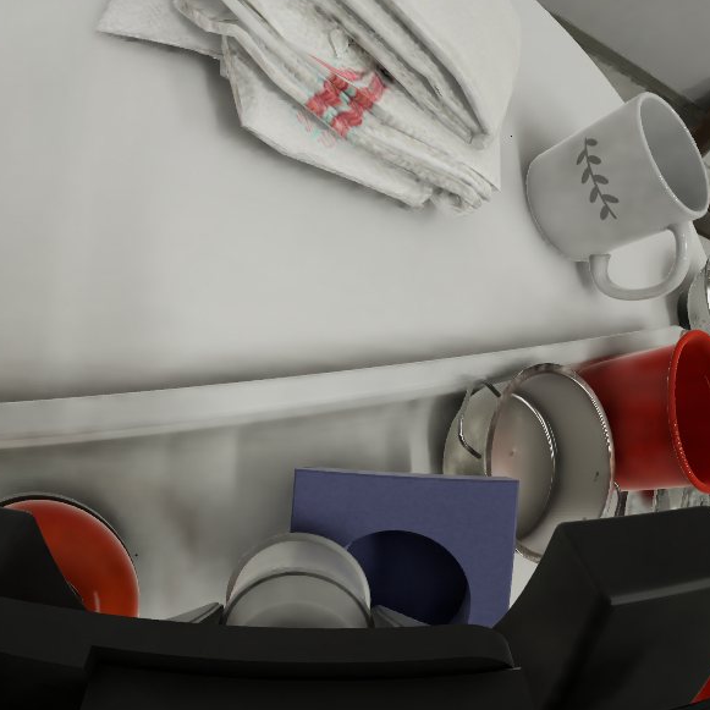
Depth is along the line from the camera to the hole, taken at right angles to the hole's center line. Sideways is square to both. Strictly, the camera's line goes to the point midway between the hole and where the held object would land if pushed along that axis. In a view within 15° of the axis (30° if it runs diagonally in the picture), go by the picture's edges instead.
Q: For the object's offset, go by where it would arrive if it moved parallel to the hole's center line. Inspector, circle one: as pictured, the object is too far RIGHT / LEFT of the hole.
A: Left

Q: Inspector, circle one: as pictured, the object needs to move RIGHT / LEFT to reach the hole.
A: Right

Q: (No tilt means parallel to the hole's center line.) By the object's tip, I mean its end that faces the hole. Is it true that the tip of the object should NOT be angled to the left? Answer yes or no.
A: yes

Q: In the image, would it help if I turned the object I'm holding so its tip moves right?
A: Yes

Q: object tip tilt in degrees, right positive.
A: -11

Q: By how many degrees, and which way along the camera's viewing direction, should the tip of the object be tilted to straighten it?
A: 8° toward the camera

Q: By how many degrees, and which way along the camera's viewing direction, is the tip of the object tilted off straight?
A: 8° away from the camera
